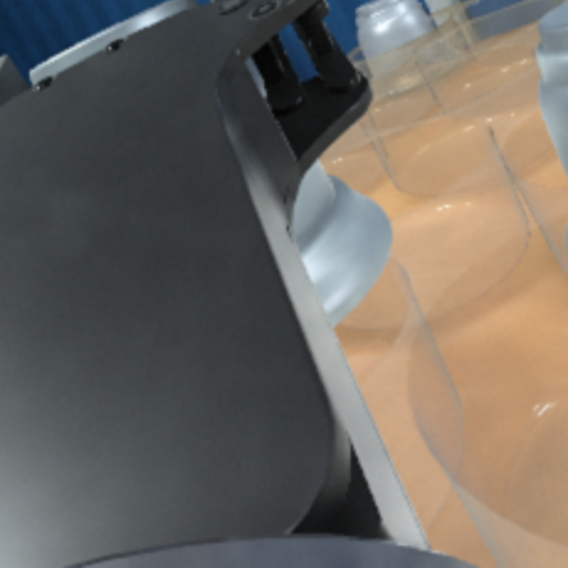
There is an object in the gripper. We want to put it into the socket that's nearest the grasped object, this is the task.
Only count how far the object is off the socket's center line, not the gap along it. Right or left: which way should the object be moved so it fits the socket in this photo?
left
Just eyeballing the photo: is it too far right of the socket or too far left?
It's too far right.
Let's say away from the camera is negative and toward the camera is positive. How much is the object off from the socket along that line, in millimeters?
+8 mm
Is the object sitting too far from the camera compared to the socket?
No
